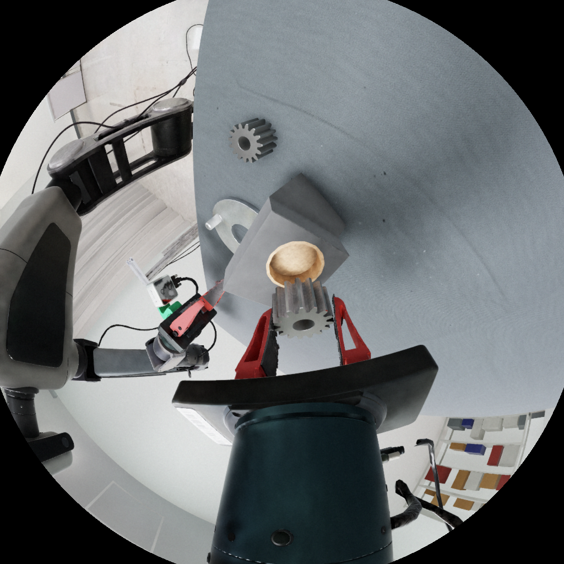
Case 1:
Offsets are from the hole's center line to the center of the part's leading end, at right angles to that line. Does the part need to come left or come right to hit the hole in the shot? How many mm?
Right, 2.8 mm
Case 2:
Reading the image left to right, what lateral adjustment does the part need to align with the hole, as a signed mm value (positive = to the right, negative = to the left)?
+2.8 mm
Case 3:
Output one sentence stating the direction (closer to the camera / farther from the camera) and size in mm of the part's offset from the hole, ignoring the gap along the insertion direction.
The part is 7.3 mm farther from the camera.
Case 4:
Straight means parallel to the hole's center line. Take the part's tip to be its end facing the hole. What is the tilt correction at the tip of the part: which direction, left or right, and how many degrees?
Left, 5°
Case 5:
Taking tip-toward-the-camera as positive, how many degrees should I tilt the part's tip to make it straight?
-5 degrees
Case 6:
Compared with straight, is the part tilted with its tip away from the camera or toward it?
It's tilted with its tip toward the camera.
